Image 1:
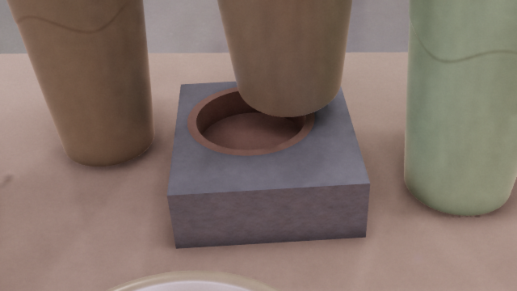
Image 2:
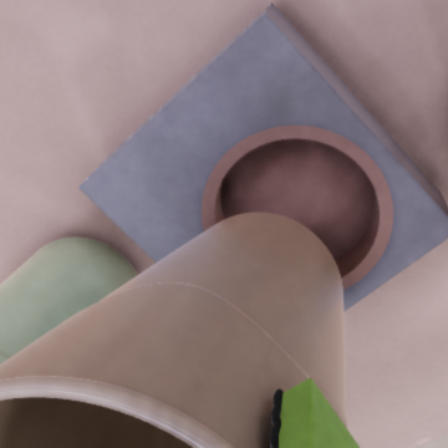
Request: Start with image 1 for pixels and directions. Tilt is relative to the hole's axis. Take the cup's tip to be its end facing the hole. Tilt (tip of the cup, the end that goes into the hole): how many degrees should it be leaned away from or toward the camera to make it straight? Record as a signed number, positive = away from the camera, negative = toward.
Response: -12.4°
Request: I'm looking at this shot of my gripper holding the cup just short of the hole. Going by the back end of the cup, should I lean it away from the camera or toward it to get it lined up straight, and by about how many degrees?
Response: Away from the camera, 12.4°
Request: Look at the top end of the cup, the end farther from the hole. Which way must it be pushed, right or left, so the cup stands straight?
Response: Right
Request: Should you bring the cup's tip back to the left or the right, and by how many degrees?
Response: The left, 1.8°
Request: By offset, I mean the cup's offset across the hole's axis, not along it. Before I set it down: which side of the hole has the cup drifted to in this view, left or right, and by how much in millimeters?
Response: Right, 25 millimeters
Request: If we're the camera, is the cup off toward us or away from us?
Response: away from us
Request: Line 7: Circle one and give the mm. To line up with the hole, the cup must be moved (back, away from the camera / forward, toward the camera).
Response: Forward, toward the camera, 10 mm
